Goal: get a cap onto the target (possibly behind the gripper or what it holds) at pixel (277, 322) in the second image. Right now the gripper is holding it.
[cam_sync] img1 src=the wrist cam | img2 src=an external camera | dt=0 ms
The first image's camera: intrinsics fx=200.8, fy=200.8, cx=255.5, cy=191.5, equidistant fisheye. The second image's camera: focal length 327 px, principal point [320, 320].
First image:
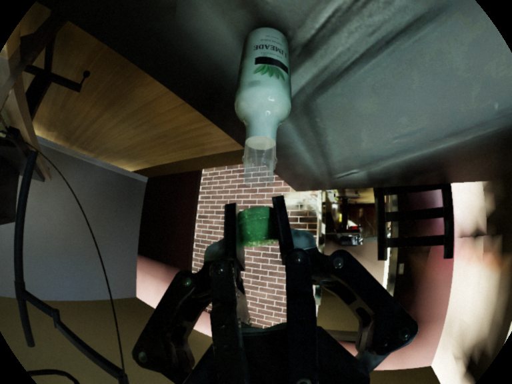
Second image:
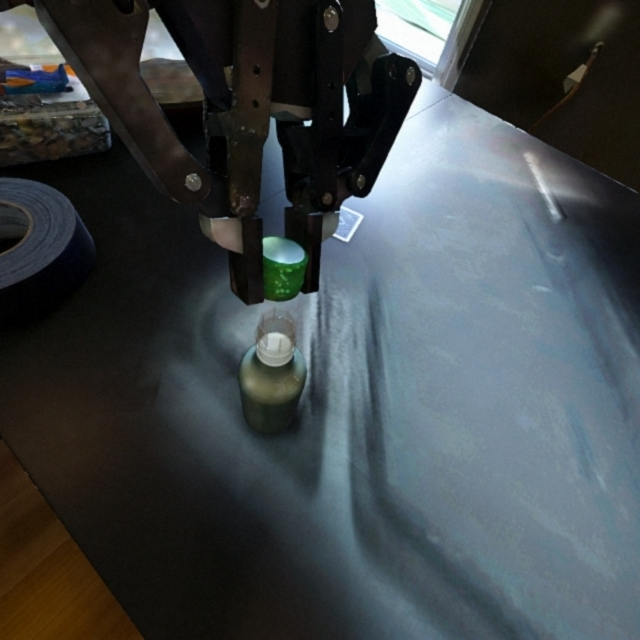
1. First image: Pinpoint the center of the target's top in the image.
[258, 183]
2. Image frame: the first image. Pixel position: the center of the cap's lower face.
[256, 213]
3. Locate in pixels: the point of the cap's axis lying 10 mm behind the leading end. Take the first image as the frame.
[258, 228]
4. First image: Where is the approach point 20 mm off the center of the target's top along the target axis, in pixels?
[256, 212]
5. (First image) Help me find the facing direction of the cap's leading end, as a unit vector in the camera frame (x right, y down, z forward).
[-0.14, -0.90, 0.41]
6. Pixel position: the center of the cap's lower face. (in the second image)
[274, 284]
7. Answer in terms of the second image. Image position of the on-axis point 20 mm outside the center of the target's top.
[279, 300]
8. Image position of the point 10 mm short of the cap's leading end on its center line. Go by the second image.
[277, 267]
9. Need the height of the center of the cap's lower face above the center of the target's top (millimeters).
21.8 mm
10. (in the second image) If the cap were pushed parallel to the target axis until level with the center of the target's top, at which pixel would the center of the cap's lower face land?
[272, 309]
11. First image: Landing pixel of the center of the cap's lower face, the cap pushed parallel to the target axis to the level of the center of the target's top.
[258, 180]
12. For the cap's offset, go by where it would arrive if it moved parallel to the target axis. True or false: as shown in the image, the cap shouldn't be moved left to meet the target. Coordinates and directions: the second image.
True
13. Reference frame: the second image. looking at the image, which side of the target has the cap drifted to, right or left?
left
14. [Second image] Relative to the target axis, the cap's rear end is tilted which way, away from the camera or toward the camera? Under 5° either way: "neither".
away
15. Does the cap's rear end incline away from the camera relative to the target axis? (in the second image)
yes
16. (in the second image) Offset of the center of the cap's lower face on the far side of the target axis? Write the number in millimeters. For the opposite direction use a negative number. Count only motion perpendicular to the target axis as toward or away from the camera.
+7.9
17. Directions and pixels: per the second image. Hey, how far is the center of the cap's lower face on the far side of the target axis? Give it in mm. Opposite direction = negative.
+7.9
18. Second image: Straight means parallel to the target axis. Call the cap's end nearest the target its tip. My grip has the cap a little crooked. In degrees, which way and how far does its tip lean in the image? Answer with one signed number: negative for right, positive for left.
6.2°
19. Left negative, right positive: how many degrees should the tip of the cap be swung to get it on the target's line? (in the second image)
6.2°
